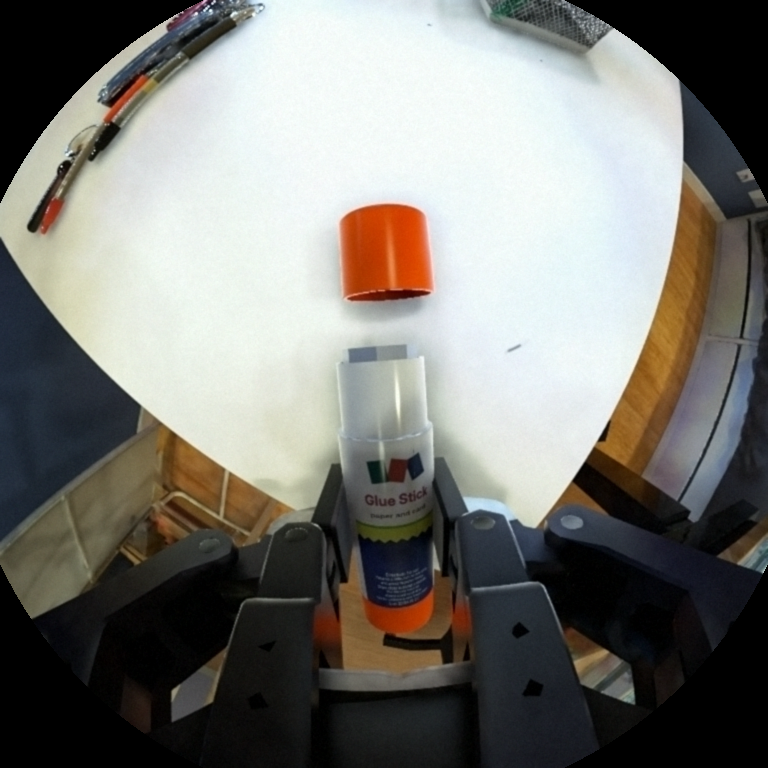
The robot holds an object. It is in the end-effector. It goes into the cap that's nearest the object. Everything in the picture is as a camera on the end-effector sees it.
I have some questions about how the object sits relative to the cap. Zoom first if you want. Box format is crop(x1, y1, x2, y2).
crop(120, 200, 560, 640)
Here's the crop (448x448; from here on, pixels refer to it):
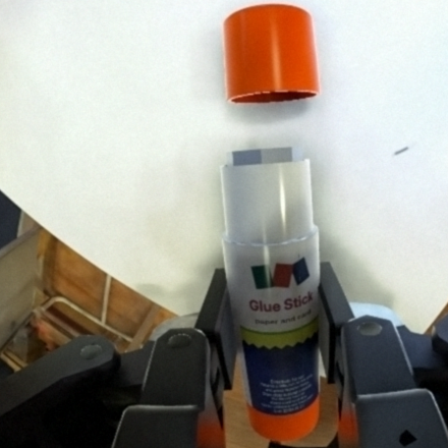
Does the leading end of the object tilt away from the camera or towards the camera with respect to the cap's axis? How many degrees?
away, 4 degrees
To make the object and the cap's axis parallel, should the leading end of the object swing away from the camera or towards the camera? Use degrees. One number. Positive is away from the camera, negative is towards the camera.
-4
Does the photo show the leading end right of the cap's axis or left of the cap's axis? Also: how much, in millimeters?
left, 4.0 mm
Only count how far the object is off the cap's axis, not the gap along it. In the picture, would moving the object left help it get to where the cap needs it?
No
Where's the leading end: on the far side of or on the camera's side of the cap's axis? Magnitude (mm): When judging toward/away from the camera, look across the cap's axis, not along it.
Can't tell exactly from this view: somewhere between 10.0 mm to the camera's side and 1.0 mm to the far side. I'd look again from closer, or from another side.
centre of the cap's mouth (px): [273, 97]
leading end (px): [263, 149]
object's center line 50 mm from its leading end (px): [275, 313]
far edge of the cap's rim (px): [273, 102]
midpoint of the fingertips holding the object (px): [274, 289]
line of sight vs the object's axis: 89 degrees
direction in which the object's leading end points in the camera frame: [-0.07, -0.99, -0.11]
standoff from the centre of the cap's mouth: 14.9 mm
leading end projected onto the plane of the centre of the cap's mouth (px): [259, 95]
